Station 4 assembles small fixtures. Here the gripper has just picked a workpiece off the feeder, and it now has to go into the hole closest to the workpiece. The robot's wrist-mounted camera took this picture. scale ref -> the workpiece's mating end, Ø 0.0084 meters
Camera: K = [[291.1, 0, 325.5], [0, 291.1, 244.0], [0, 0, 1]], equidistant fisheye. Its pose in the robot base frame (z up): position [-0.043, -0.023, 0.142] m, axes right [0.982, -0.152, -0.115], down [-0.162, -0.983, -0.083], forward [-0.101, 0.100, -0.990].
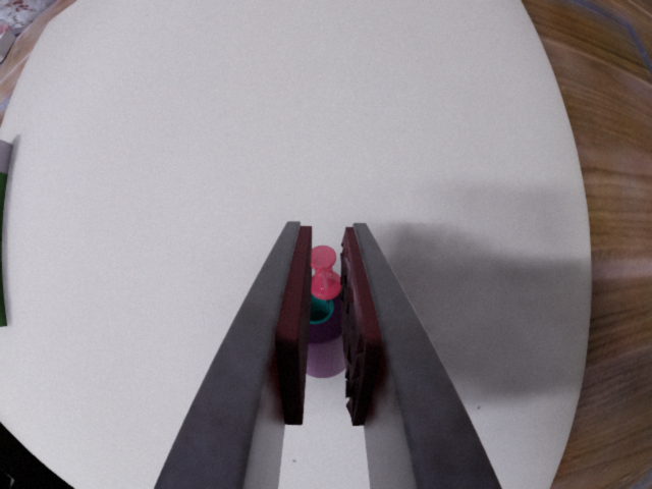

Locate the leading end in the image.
(328, 305)

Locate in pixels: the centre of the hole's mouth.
(315, 307)

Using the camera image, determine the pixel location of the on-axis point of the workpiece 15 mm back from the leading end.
(324, 276)

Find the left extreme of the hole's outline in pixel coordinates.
(299, 309)

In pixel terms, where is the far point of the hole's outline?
(313, 294)

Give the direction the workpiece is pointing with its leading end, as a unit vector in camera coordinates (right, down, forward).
[0.08, 0.67, 0.73]

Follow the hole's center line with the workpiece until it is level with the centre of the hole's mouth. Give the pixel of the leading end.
(328, 307)

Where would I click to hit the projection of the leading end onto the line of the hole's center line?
(314, 305)

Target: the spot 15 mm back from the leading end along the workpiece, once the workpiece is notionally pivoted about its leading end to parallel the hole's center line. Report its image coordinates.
(325, 276)

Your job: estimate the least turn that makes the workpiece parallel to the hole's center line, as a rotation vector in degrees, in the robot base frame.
[0, 1, -1]

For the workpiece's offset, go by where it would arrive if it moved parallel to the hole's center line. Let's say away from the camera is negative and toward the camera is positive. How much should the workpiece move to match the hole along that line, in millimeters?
-0.8 mm

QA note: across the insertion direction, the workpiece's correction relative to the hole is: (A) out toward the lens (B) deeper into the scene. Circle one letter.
B

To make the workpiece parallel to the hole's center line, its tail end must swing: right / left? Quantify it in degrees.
1.2° right

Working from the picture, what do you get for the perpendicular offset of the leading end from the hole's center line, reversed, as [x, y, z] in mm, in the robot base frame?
[-4.1, 0.7, 0.1]
